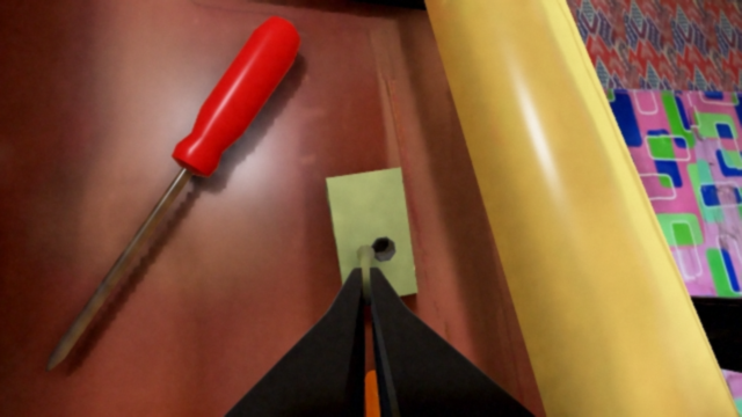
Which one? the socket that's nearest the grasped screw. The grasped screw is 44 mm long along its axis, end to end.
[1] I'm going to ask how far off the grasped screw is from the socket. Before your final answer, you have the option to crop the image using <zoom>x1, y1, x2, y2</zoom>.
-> <zoom>300, 190, 420, 310</zoom>
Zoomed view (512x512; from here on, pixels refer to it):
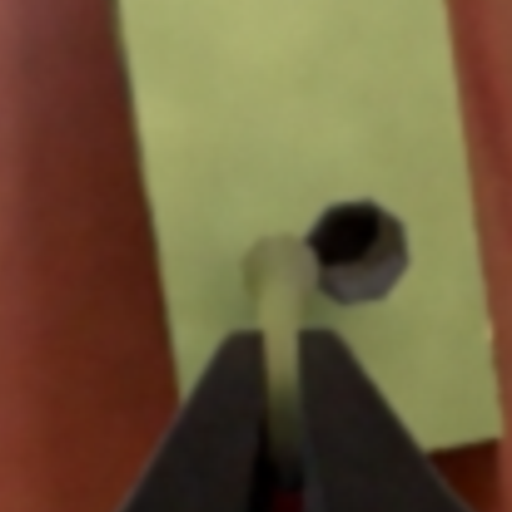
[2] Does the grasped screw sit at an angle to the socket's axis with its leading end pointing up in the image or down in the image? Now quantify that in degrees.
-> 9° up
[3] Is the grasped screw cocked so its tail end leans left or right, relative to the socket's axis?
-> Left
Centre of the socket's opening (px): (356, 252)
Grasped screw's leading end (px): (279, 266)
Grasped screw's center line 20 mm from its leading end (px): (282, 348)
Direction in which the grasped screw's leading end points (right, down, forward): [-0.03, -0.23, 0.97]
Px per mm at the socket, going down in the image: 9.6
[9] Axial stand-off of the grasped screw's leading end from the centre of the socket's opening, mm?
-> Unclear from nearly end-on: probably 0 to 13 mm. A look from the side would settle it.
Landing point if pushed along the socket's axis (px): (279, 264)
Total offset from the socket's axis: 8.0 mm
